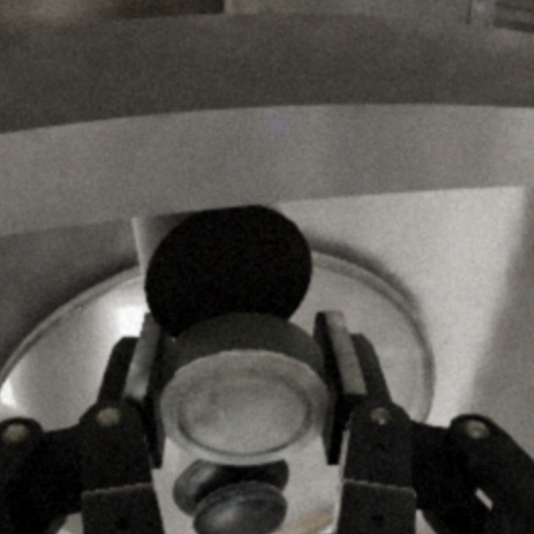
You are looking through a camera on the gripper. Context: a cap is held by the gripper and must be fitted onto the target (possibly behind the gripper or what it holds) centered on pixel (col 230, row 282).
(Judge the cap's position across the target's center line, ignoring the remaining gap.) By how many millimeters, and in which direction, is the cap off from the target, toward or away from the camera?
21.4 mm away from the camera
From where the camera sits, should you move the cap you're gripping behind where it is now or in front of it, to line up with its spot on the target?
In front
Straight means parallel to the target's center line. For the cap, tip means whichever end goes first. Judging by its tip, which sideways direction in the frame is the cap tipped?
Right
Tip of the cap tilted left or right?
Right
